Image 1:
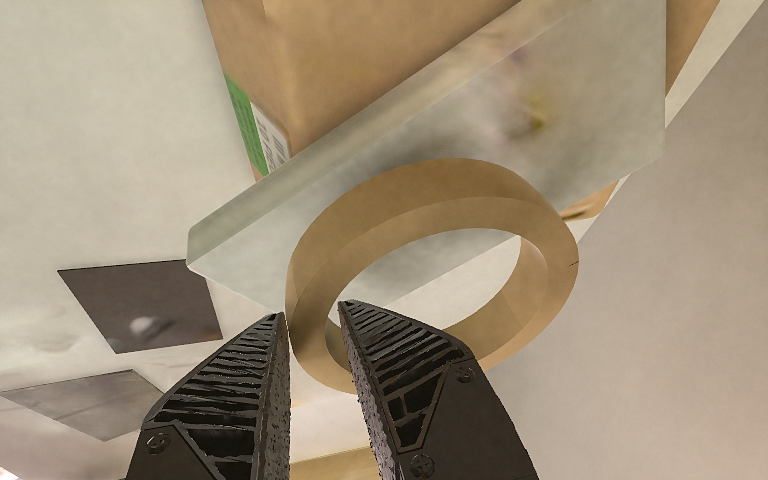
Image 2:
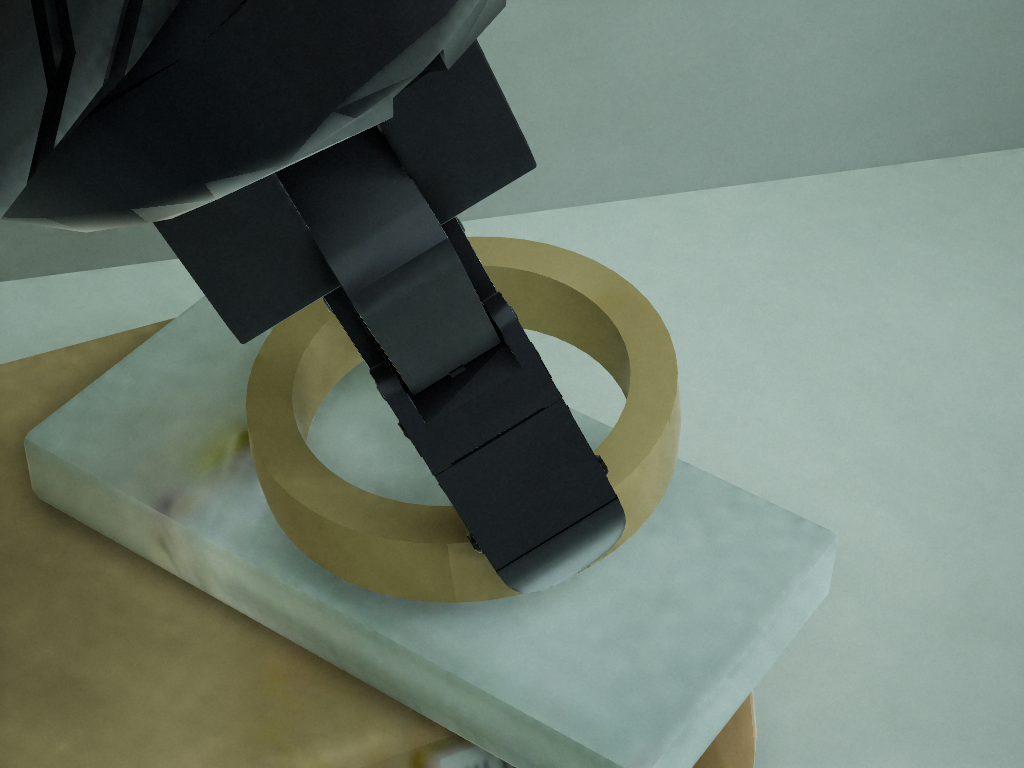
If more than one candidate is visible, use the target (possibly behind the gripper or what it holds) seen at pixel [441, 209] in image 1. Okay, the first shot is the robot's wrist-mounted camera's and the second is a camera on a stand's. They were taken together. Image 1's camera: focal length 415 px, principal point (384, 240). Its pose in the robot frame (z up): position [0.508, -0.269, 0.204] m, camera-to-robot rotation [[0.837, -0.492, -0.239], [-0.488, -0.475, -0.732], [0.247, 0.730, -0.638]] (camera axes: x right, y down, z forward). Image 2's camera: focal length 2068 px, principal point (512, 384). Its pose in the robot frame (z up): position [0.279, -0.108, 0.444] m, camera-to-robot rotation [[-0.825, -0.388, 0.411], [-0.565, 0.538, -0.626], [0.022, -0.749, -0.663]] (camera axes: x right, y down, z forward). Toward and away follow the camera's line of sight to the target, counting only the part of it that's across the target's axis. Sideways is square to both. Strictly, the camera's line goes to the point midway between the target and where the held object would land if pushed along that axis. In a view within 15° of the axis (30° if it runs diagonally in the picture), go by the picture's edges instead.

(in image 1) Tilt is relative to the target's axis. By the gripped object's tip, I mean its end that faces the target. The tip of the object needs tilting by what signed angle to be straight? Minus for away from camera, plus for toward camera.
+6°
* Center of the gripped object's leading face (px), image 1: (422, 274)
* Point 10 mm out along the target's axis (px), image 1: (450, 227)
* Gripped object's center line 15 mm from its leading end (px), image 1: (435, 306)
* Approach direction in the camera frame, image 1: [-0.25, -0.73, 0.64]
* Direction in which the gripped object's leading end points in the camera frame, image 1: [-0.23, -0.65, 0.72]
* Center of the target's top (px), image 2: (423, 481)
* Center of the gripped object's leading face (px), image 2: (468, 439)
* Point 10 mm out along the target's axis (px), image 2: (422, 451)
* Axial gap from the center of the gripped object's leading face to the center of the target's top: 25.6 mm
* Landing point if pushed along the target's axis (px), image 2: (468, 518)
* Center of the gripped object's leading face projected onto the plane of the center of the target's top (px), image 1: (402, 224)
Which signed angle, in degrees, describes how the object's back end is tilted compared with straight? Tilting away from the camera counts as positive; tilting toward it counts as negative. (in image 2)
-3°
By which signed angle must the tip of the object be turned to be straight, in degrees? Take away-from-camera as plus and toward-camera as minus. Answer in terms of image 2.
-3°
